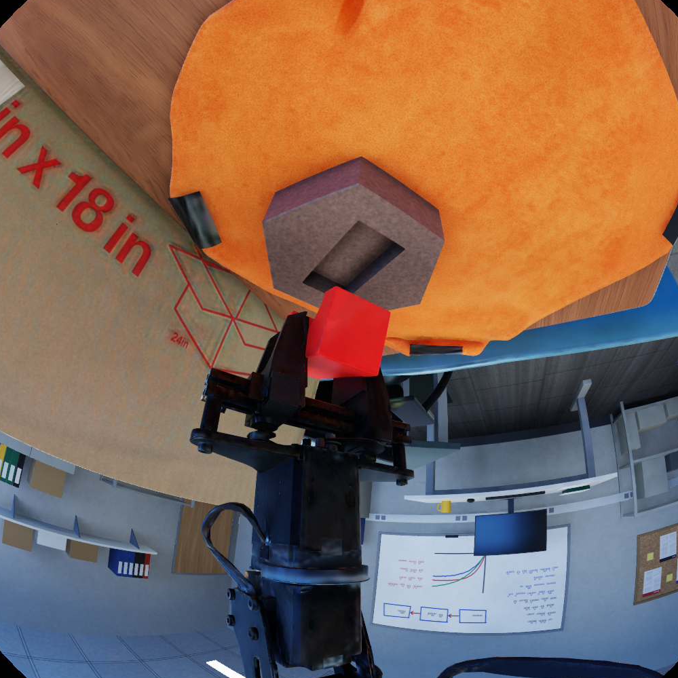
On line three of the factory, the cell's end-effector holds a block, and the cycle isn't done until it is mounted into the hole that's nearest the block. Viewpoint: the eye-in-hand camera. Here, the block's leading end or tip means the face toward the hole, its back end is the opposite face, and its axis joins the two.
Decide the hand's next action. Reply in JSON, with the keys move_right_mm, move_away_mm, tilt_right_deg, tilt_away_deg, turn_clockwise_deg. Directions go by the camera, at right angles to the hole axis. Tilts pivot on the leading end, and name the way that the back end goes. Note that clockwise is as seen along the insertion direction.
{"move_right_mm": 5.7, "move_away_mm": -1.9, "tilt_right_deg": 7, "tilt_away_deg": -15, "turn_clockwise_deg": 0}
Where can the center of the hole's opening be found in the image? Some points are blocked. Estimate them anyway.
[349, 266]
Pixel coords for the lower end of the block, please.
[332, 312]
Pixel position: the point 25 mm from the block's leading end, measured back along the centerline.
[320, 360]
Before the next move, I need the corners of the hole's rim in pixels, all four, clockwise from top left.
[358, 220], [405, 248], [343, 302], [301, 282]
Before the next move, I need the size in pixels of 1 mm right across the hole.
1.8
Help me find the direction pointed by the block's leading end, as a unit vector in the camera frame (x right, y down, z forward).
[0.23, -0.93, 0.28]
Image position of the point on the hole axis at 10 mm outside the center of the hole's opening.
[348, 279]
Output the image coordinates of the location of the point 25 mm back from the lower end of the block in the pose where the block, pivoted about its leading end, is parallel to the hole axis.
[326, 357]
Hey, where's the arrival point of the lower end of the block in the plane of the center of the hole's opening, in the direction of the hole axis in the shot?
[339, 267]
